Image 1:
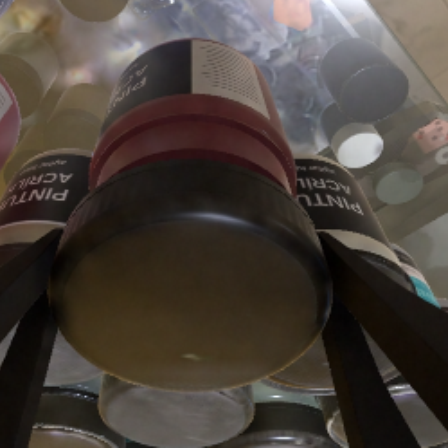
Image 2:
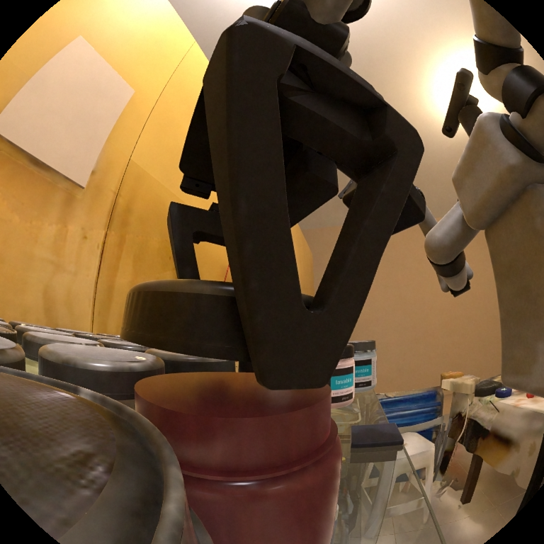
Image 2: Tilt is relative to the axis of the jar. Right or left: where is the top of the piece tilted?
right

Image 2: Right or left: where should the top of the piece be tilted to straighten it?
left

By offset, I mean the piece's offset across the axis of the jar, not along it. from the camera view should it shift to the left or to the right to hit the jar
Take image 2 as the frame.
to the right

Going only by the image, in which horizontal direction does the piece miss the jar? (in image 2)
Leftward

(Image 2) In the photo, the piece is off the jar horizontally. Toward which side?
The left side
